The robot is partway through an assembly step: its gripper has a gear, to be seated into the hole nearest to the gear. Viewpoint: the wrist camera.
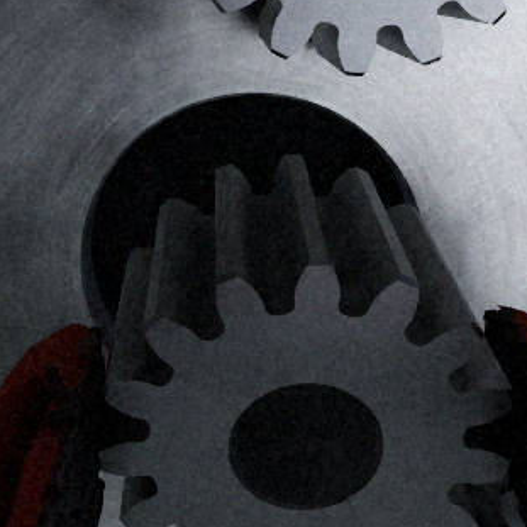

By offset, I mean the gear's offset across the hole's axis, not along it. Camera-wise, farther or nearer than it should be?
Farther
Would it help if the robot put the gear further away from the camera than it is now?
No
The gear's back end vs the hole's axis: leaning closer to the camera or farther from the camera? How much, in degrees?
10 deg farther
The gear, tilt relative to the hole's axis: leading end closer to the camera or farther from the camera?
closer
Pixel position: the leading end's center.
[283, 302]
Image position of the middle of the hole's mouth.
[253, 263]
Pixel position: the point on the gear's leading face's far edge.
[306, 433]
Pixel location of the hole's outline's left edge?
[85, 291]
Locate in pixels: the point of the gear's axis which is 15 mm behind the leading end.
[295, 378]
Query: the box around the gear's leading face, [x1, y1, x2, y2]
[122, 154, 443, 433]
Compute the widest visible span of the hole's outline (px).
341
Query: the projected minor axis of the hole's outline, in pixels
325
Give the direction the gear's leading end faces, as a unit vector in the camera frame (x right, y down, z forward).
[0.00, -0.29, 0.96]
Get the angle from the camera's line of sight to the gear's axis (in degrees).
34
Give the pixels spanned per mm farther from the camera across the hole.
6.5
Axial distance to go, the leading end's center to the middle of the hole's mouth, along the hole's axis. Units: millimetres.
13.8 mm
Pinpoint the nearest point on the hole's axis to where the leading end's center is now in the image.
[258, 301]
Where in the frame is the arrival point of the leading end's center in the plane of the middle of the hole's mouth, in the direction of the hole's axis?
[275, 263]
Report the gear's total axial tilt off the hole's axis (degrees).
10
